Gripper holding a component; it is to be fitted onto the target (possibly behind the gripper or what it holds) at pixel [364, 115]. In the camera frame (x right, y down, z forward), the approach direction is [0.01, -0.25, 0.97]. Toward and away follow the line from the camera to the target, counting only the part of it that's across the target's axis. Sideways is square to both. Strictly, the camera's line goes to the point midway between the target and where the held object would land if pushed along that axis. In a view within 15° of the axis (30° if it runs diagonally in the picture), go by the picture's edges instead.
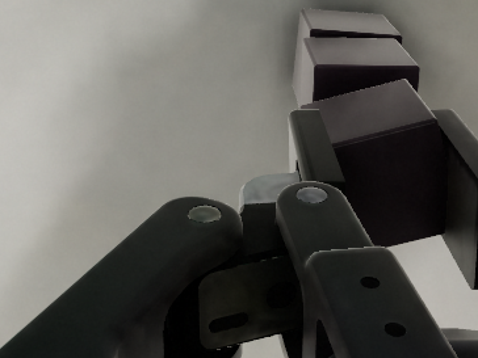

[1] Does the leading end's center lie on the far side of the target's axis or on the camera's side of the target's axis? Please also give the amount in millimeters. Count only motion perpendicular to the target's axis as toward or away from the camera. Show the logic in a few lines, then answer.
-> Leading end at (363, 140), target at (364, 115)
Gap along the axis ≈ 8.2 mm
Pushed straight on, it lands at (357, 126)
Its miss has a component of 7.1 px away from the camera
Scale that way ≈ 3.78 px/mm
Offset = 7.1 / 3.78 = 1.9 mm
Answer: 1.9 mm to the far side
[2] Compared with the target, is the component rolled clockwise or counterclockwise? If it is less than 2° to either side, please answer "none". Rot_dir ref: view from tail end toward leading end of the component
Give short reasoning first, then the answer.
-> Across its leading end, its midline runs from (311, 153) to (417, 127)
Matched to the target, that would run from (309, 139) to (418, 141)
So it's rolled about 16° counterclockwise
Answer: Counterclockwise
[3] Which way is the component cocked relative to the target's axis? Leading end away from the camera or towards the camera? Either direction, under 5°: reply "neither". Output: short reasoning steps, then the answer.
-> If it were straight, the component would be seen about 26° from end-on
It's seen about 26° from end-on
Its tail end leans 26 - 26 = 0°
Answer: neither
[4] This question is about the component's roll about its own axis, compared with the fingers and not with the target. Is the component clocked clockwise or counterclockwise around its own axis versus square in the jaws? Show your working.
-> Across its leading end, its midline runs from (311, 153) to (417, 127)
Square in the fingers, that would run from (309, 140) to (418, 140)
So it's rolled about 15° counterclockwise
Answer: Counterclockwise
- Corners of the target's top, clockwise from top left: (314, 64), (421, 66), (413, 164), (309, 163)
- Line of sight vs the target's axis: 25°
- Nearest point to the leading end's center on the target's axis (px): (371, 128)
